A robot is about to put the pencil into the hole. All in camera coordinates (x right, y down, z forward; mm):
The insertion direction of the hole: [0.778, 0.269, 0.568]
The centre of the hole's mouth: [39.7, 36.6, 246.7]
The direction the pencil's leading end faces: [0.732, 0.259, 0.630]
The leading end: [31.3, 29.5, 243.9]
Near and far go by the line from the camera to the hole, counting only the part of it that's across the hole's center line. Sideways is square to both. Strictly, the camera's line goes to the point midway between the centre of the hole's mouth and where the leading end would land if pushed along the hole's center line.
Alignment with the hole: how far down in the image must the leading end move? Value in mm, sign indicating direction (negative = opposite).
4
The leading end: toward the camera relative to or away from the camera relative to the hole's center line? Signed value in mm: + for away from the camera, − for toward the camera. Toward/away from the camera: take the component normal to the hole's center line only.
3
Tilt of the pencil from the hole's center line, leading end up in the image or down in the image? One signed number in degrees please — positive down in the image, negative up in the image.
0
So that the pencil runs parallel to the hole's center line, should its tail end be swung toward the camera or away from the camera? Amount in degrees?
away, 4°
